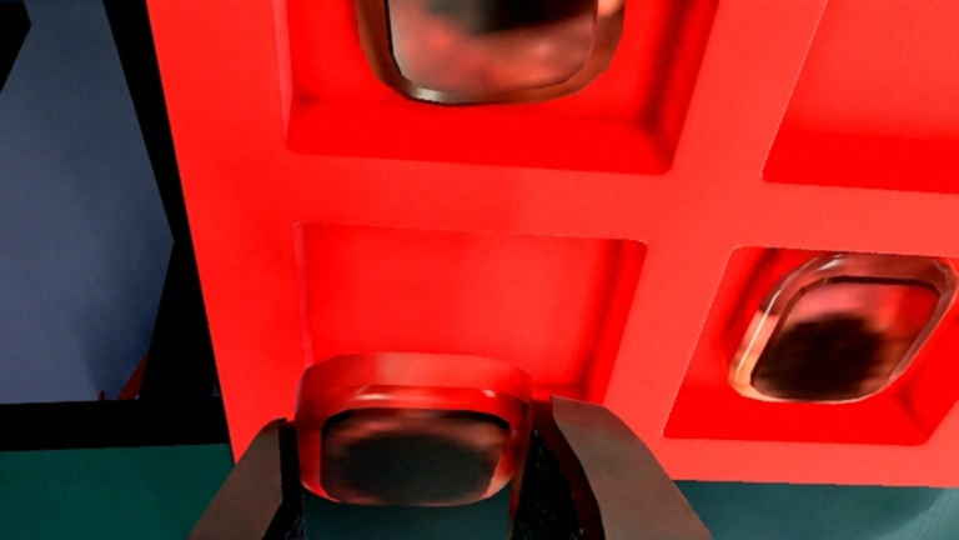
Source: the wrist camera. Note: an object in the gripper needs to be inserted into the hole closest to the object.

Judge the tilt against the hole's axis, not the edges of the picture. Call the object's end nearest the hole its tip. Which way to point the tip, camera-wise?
Away from the camera.
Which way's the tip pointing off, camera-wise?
Toward the camera.
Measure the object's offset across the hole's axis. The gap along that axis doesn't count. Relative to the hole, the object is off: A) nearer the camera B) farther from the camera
A
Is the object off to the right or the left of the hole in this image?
The left
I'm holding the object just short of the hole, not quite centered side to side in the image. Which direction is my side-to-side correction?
Rightward.
